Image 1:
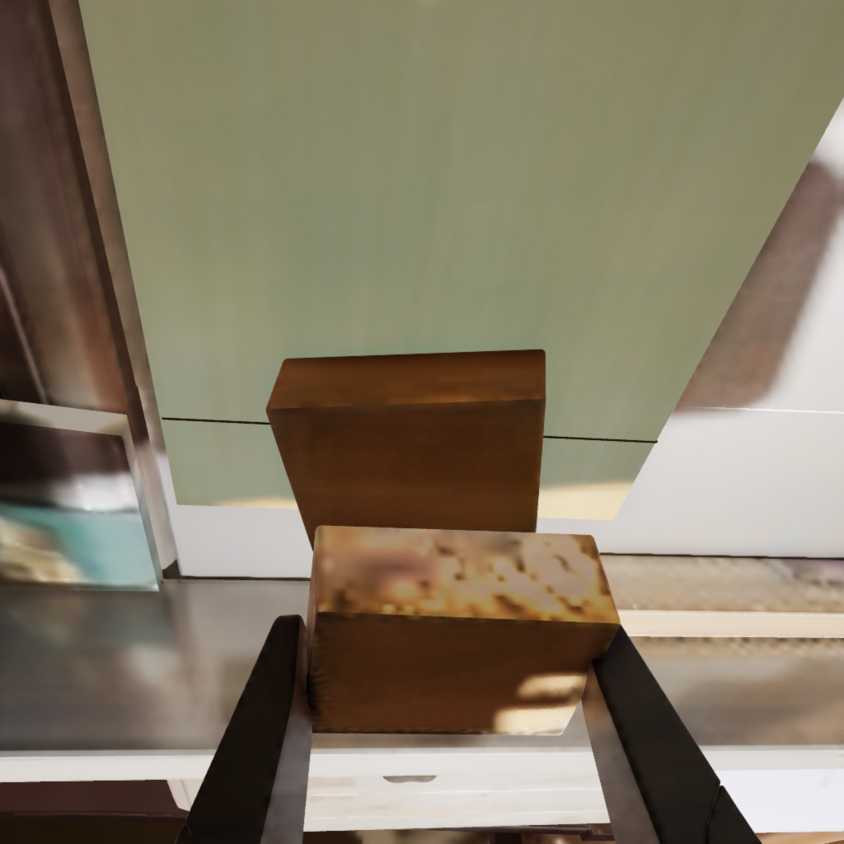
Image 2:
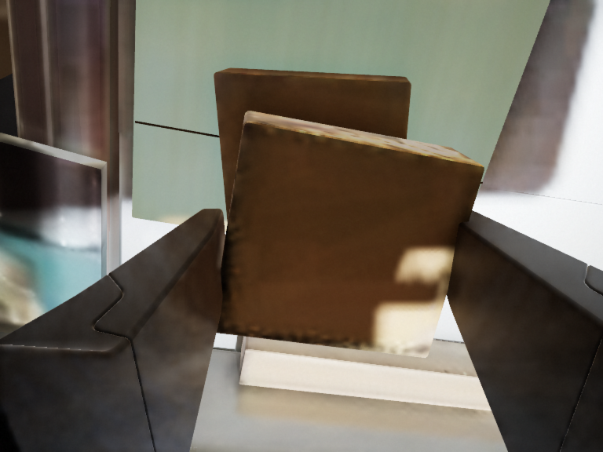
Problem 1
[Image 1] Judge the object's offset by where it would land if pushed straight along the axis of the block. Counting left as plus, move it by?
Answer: 2.9 mm
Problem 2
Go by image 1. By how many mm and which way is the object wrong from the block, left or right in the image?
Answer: 2.9 mm right
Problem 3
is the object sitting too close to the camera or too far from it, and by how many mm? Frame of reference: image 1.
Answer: too far from the camera, 5.7 mm
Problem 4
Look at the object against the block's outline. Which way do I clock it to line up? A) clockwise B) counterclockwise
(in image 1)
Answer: B
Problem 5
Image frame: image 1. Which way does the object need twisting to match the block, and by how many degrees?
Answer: Counterclockwise, 12°
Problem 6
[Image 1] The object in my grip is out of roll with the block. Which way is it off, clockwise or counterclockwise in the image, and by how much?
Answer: Clockwise, by 12°.
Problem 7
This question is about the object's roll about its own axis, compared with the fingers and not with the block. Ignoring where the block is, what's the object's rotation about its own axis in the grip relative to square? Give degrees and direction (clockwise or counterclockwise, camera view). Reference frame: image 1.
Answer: 11° clockwise
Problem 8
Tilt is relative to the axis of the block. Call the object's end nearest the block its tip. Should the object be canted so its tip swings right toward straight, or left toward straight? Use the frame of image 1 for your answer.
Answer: Left
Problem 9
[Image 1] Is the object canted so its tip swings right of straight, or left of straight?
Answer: Right
